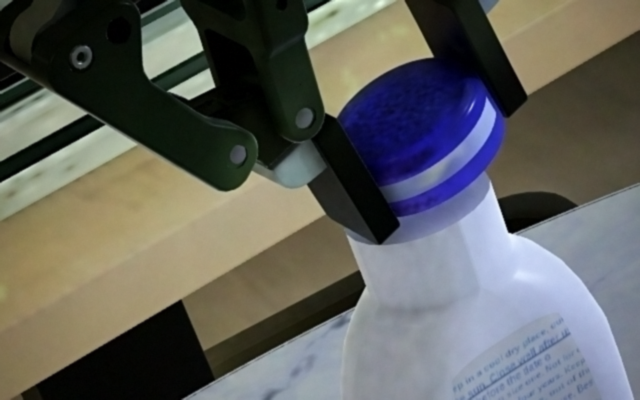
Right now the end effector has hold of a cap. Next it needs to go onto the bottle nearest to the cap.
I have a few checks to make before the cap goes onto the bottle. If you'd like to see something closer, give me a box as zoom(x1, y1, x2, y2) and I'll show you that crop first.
zoom(300, 20, 600, 320)
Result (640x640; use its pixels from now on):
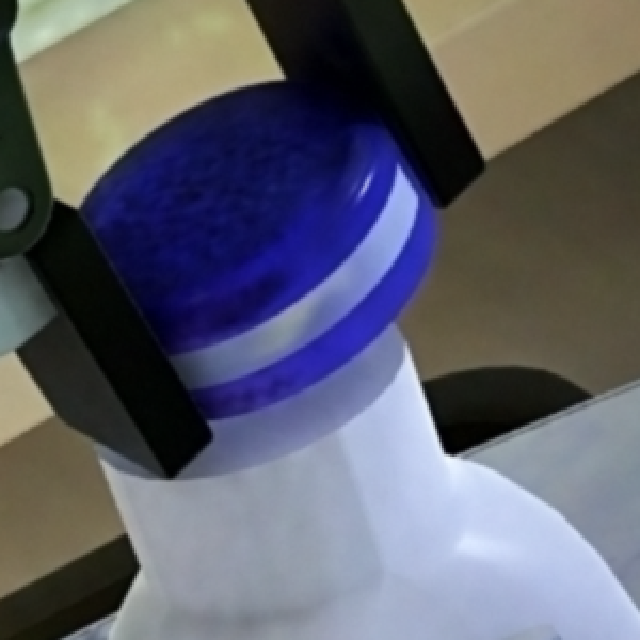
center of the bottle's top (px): (247, 389)
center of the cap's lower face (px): (275, 295)
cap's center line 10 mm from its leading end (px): (233, 229)
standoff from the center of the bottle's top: 8.2 mm
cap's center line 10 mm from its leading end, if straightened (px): (247, 217)
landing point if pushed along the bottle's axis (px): (297, 357)
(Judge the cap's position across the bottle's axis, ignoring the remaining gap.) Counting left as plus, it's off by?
-6.4 mm
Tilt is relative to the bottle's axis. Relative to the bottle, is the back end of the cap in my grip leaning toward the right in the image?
No
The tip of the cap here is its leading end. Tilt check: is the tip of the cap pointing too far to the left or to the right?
right
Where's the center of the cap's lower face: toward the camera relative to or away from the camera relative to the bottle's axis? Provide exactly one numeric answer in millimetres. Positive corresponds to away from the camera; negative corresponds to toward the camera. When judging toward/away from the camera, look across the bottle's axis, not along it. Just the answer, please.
3.1
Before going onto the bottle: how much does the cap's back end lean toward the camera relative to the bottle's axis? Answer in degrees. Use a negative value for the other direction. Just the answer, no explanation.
8
